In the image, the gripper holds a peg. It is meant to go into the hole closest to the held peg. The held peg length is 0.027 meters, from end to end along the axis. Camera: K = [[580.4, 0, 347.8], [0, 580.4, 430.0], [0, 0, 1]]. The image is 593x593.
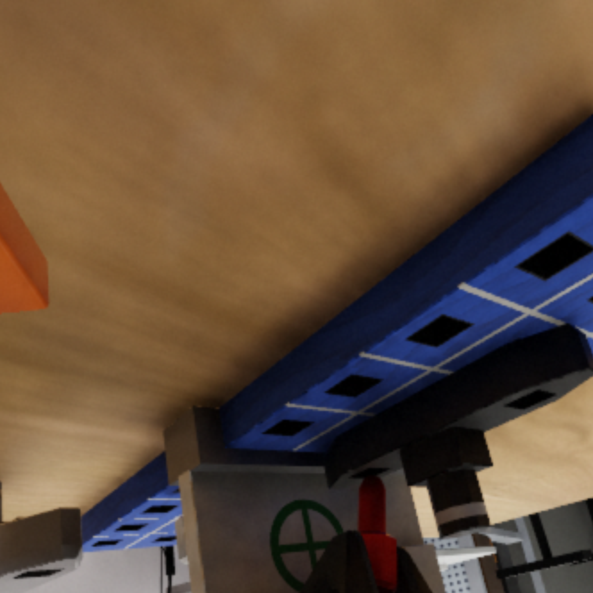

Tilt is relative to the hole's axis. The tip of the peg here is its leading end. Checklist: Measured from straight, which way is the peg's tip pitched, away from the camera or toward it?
The tip is pitched 16° away from the camera.
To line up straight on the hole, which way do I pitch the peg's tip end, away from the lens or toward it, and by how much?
Toward the lens, 16°
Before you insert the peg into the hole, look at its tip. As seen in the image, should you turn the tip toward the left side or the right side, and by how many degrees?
The left side, 12 degrees
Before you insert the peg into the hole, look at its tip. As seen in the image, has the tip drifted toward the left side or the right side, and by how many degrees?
The right side, 12 degrees
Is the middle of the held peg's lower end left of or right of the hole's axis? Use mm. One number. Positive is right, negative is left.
0.4
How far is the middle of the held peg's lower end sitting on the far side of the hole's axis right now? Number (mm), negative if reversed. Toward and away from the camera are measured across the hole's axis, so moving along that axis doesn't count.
-0.4
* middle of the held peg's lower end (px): [372, 478]
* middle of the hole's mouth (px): [369, 473]
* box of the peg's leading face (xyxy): [361, 473, 383, 484]
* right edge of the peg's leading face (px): [383, 478]
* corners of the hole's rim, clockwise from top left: [347, 477], [369, 467], [391, 468], [369, 478]
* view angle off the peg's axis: 62 degrees
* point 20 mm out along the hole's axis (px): [388, 556]
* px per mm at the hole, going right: 4.2
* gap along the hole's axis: 1.6 mm
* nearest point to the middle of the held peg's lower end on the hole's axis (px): [370, 479]
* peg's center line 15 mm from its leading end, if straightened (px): [386, 541]
